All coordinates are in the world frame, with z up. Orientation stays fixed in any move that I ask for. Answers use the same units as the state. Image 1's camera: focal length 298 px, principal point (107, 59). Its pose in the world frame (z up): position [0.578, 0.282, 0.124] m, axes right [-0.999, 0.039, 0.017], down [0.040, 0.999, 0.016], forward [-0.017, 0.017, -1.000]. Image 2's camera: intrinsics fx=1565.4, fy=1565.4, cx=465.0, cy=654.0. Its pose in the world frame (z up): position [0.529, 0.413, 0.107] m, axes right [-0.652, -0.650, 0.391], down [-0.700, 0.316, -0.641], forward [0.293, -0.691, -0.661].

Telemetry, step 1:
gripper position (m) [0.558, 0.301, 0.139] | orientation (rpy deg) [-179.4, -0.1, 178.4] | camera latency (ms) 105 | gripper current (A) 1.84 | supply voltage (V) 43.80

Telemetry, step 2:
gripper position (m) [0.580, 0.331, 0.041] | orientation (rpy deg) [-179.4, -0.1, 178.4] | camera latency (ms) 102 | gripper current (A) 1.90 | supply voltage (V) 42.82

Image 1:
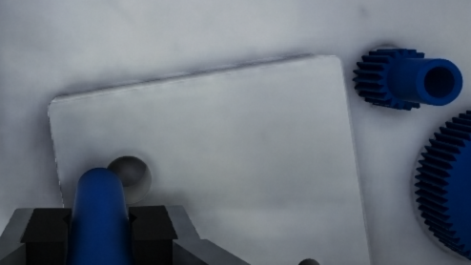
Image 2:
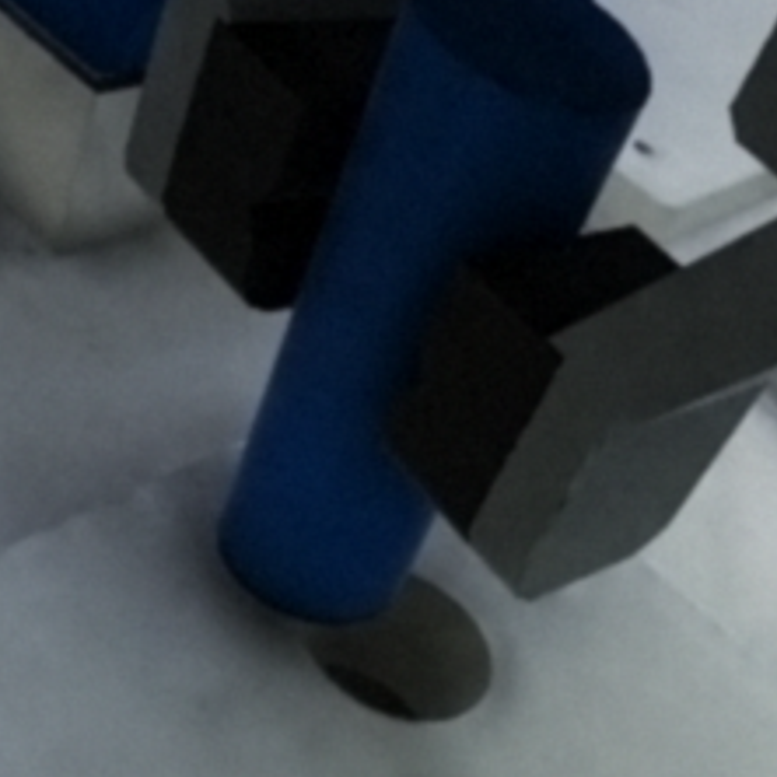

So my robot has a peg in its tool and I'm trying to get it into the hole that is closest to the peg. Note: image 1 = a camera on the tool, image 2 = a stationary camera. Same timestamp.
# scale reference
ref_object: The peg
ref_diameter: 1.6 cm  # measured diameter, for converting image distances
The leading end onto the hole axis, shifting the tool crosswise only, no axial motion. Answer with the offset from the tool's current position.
[-0.010, -0.002, 0.000]
